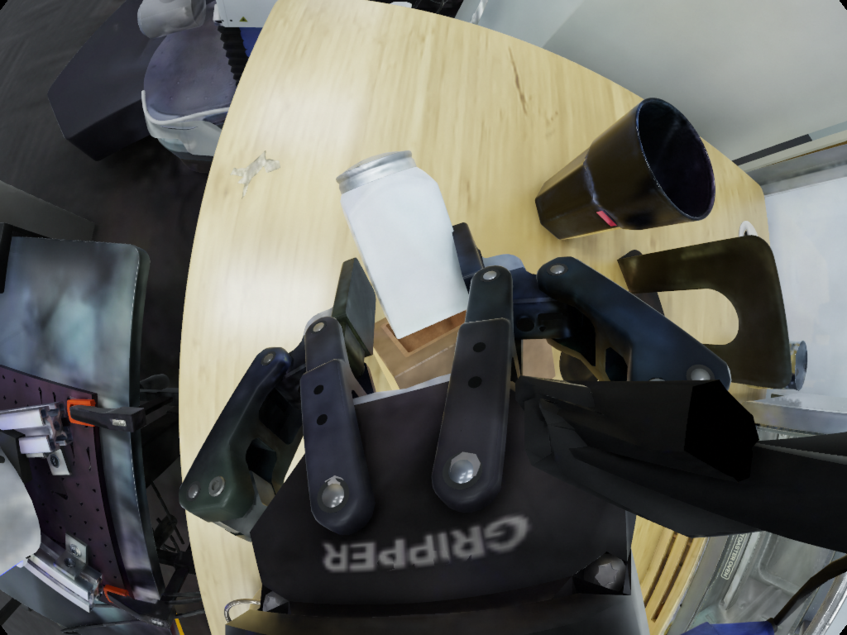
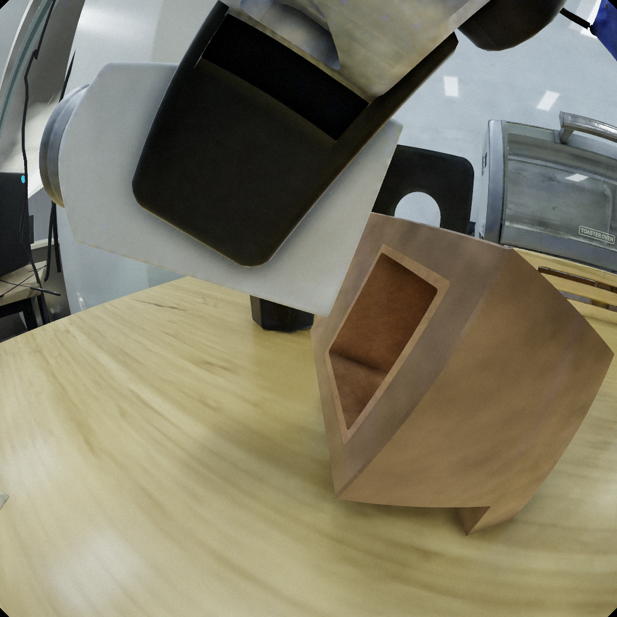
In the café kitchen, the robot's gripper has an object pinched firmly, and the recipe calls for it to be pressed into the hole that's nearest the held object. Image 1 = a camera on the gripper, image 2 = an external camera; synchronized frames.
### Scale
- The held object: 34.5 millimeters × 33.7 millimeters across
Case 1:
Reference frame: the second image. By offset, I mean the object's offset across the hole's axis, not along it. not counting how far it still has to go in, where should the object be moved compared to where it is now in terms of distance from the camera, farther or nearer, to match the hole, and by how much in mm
farther, 7.4 mm

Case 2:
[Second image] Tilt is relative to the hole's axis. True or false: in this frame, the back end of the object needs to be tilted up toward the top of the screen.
True

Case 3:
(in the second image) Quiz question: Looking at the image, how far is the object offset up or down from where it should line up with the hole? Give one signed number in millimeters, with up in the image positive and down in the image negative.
+22.7 mm

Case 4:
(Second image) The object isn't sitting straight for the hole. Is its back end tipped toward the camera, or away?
Away

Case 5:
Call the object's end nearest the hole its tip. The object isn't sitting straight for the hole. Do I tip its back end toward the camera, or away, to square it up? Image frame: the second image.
Toward

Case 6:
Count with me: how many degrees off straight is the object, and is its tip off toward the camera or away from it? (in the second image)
3 degrees, toward the camera.
